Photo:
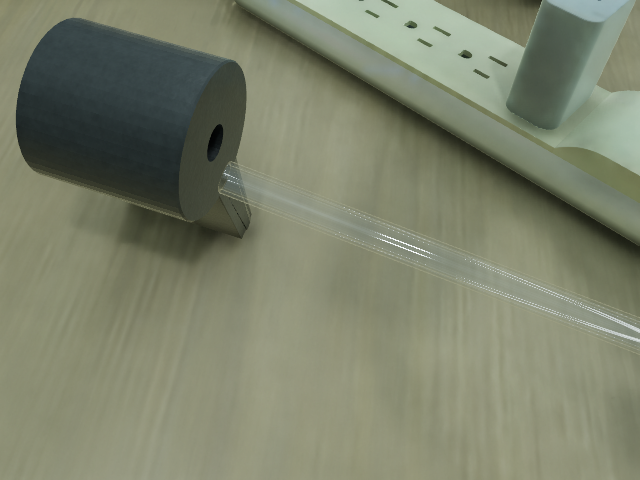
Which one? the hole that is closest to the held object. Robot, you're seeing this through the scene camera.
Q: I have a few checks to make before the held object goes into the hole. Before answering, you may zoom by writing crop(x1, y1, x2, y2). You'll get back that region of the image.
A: crop(180, 50, 360, 230)
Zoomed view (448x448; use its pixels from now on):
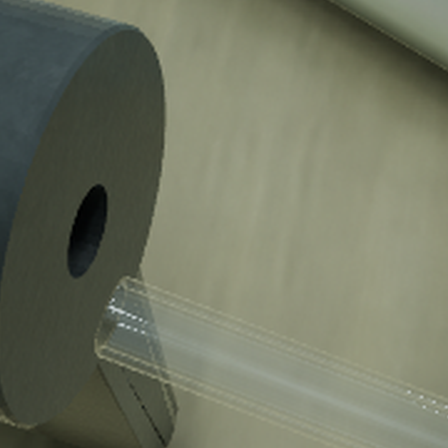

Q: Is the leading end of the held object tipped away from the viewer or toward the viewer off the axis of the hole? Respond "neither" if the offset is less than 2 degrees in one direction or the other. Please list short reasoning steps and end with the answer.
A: If it were straight, the held object would be seen about 73° from end-on
It's seen about 78° from end-on
Its back end leans 78 - 73 = 5° away from the viewer, so its leading end points toward the viewer
So: Toward

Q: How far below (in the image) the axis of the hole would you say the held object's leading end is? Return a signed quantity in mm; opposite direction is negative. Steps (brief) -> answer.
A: Leading end at (110, 315), hole at (88, 231)
Gap along the axis ≈ 5.0 mm
Pushed straight in, it lands at (69, 303)
Its miss has a component of 73.9 px toward the bottom of the picture
Scale that way ≈ 8.95 px/mm
Offset = 73.9 / 8.95 = 8.3 mm
So: 8.3

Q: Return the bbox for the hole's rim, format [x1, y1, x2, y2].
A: [67, 184, 107, 278]

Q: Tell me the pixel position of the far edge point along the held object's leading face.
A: (119, 317)

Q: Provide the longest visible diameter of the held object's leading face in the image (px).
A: 84

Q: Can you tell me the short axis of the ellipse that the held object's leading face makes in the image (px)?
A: 17

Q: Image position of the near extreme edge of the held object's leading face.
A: (102, 314)

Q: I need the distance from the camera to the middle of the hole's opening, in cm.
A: 19.8 cm

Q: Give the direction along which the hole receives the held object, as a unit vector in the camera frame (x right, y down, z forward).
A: [-0.94, -0.29, 0.15]

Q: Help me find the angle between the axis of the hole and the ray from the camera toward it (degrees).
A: 71

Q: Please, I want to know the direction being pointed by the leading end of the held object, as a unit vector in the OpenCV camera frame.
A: [-0.93, -0.36, 0.04]

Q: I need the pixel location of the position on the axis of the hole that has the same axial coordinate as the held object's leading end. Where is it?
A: (129, 243)

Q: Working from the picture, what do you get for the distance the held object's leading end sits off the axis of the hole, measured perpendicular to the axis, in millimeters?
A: 8.3
